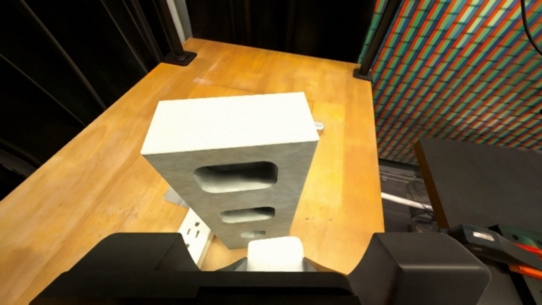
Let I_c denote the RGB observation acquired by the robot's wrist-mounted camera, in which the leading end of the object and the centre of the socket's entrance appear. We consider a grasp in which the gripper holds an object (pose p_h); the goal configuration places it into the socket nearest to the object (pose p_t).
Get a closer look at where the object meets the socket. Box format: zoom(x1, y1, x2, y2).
zoom(180, 115, 370, 305)
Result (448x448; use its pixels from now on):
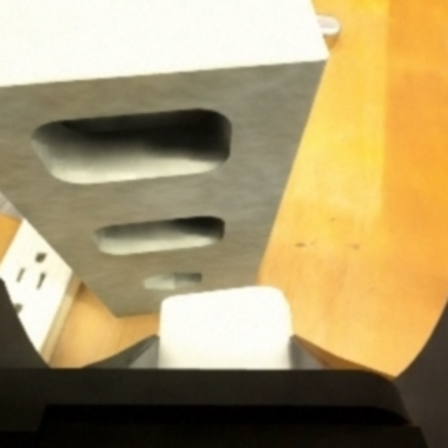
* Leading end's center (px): (225, 306)
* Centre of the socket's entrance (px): (160, 236)
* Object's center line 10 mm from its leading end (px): (226, 338)
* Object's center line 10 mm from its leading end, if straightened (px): (229, 339)
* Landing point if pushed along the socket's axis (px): (217, 233)
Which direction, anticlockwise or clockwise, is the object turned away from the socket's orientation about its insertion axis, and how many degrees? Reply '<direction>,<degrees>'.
anticlockwise,17
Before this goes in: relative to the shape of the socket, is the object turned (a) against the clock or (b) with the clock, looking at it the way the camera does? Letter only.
a
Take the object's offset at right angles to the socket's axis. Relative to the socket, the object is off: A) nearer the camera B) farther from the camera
B
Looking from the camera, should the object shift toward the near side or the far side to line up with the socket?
Near side
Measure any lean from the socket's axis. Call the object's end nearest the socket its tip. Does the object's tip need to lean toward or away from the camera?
It needs to lean toward the camera.
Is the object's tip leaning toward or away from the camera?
It's leaning away from the camera.
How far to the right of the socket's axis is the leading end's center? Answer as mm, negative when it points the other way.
21.1
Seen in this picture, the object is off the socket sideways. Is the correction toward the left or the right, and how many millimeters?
Toward the left, 21.1 mm
